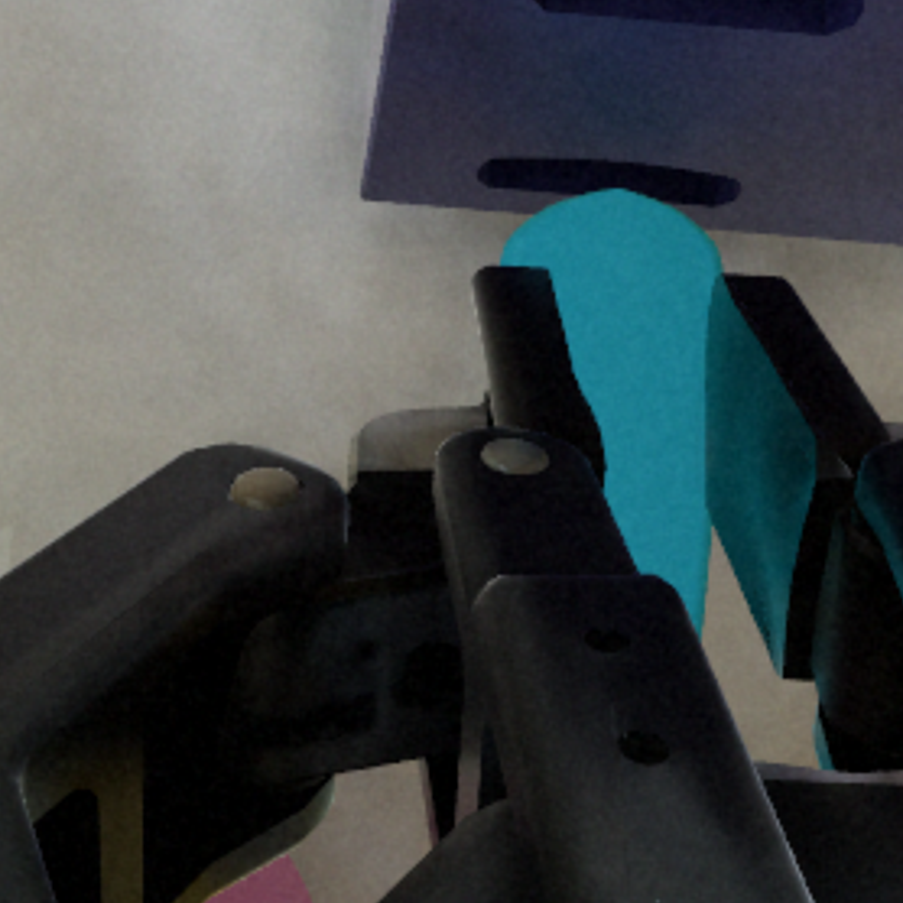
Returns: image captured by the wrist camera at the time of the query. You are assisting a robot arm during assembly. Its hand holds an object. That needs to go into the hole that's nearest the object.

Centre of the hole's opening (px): (610, 179)
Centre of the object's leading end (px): (613, 192)
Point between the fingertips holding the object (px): (614, 361)
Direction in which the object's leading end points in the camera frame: [0.04, -0.99, 0.15]
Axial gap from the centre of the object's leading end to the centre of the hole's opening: 3.1 mm
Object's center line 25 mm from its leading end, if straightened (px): (609, 434)
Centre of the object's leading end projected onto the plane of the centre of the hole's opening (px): (613, 164)
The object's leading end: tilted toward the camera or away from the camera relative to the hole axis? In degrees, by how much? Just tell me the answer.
Toward, 13°
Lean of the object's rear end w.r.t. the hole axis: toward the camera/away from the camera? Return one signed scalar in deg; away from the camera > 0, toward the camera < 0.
13
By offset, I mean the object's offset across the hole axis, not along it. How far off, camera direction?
3.8 mm too close to the camera.
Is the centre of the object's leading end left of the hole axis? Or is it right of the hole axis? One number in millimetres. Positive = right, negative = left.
0.3
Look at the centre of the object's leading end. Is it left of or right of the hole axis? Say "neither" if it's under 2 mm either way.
neither
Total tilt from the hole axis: 13°
